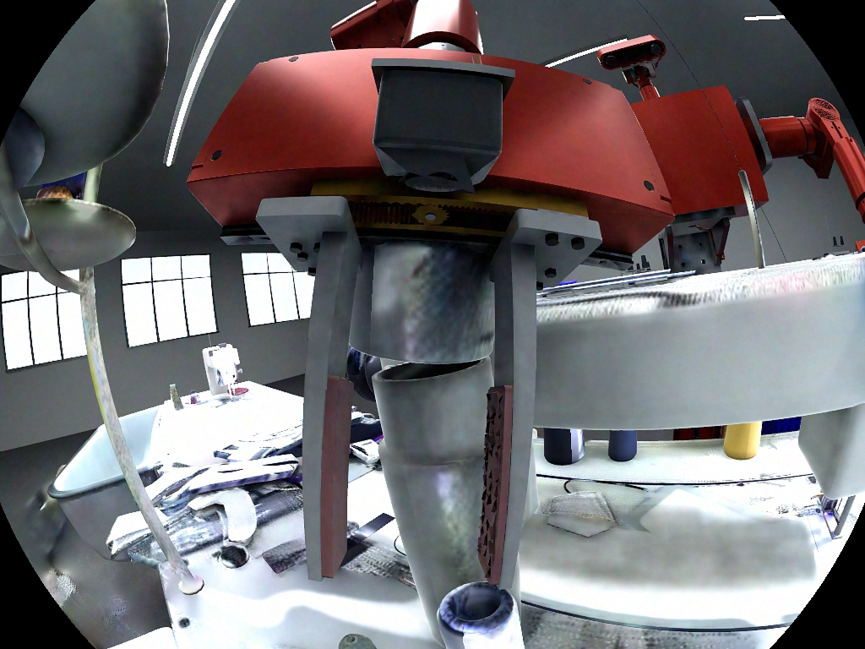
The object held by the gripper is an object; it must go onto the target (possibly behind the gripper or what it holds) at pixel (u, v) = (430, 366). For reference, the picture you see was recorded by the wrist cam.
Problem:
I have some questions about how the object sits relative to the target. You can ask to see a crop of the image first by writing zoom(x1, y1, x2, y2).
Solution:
zoom(280, 190, 530, 440)
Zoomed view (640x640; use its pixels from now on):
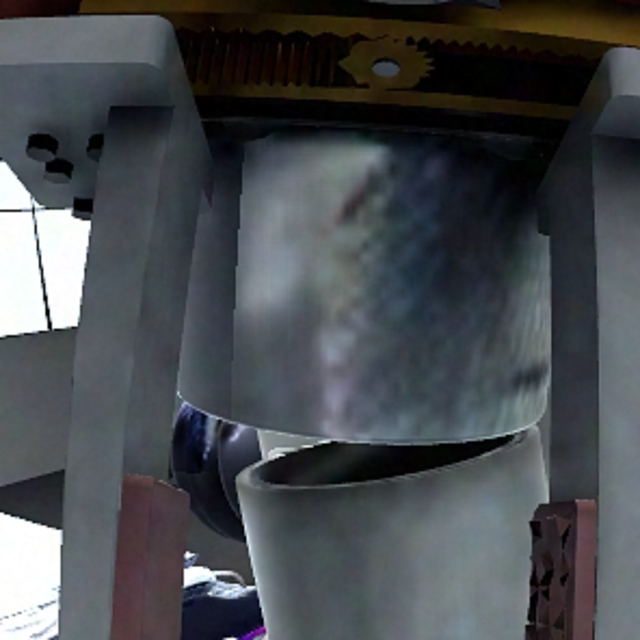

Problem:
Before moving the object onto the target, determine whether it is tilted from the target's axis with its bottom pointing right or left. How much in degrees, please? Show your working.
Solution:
Bottom at (360, 394)
30 mm back along its center line: (371, 218)
If it were straight, that would be at (331, 222)
The difference has a component of 39.6 px right
At about 5.89 px/mm, that's 39.6 / 5.89 = 6.7 mm
Its top leans asin(6.7 / 30) = 13° that way, so its bottom points left
Answer: Left, 13 degrees

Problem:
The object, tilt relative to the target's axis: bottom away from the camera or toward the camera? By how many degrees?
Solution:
Away, 7 degrees

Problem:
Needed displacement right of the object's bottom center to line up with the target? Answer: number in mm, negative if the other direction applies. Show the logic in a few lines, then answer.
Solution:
Bottom at (360, 394), target at (386, 451)
Gap along the axis ≈ 10.8 mm
Pushed straight on, it lands at (370, 455)
Its miss has a component of 16.2 px left
Scale that way ≈ 5.74 px/mm
Offset = 16.2 / 5.74 = 2.8 mm
Answer: 2.8

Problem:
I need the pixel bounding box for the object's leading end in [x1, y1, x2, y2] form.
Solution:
[175, 360, 544, 445]

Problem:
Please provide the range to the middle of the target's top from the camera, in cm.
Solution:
14.5 cm

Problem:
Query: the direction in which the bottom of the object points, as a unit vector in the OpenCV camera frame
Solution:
[-0.07, 0.99, 0.15]

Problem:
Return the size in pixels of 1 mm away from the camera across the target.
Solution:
1.0

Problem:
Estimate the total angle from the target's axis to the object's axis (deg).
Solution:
15 degrees
